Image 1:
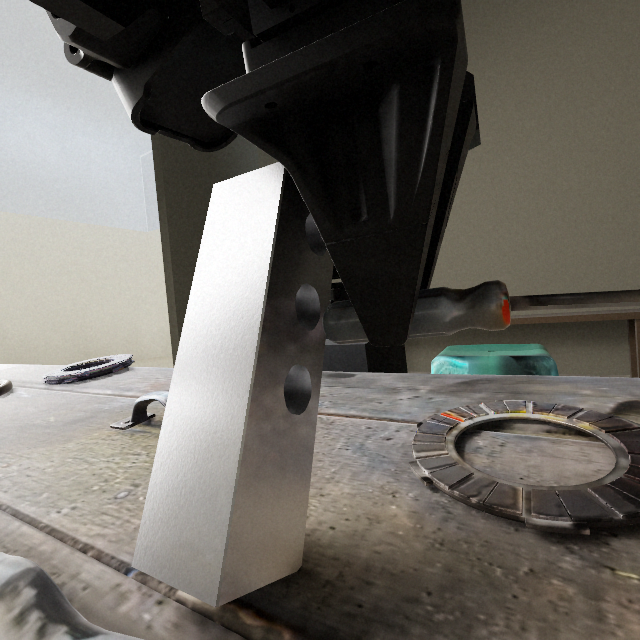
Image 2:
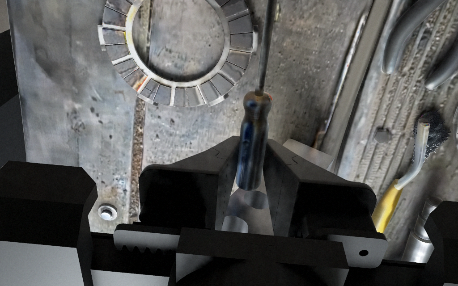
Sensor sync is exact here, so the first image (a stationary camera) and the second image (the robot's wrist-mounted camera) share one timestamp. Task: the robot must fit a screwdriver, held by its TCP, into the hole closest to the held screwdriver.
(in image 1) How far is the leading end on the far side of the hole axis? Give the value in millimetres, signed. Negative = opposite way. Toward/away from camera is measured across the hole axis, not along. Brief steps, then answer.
Image 1: leading end at (327, 323), hole at (308, 307)
Image 2: leading end at (247, 186), hole at (257, 199)
Let g be the gap along the axis, d the offset away from image 1's camera, and s the offset downward in image 1
s ≈ 6.0 mm
In image 1 it looks 6.1 mm out along the axis: 0.84 g + 0.54 d - 0.02 s = 6.1
In image 2 it looks -7.5 mm across the axis (right is positive): -1.0 d - 0.05 s = -7.5
Solving: g = 2.8 mm, d = 7.2 mm
So: +7.2

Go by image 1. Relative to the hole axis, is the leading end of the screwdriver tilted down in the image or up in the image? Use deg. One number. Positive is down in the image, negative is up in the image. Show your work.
Leading end at (327, 323)
50 mm back along its center line: (482, 311)
If it were straight, that would be at (481, 314)
The difference has a component of 3.1 px up in the image
At about 3.49 px/mm, that's 3.1 / 3.49 = 0.9 mm
Its back end leans asin(0.9 / 50) = 1° that way, so its leading end points down in the image
So: +1

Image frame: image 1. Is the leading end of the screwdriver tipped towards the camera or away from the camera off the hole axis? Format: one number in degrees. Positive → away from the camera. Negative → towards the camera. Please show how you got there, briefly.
If it were straight, the screwdriver would be seen about 60° from end-on
It's seen about 65° from end-on
Its back end leans 65 - 60 = 5° away from the camera, so its leading end points towards the camera
So: -5

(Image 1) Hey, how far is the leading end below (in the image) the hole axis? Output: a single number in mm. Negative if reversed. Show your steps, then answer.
Leading end at (327, 323), hole at (308, 307)
Gap along the axis ≈ 2.7 mm
Pushed straight in, it lands at (320, 323)
Its miss has a component of 17.5 px down in the image
Scale that way ≈ 2.9 px/mm
Offset = 17.5 / 2.9 = 6.0 mm
So: +6.0
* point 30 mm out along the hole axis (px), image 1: (393, 299)
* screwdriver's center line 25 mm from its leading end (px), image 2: (252, 149)
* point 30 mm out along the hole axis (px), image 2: (270, 155)
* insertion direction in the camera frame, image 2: [-0.18, 0.84, 0.51]
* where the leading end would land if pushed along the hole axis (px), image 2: (246, 189)
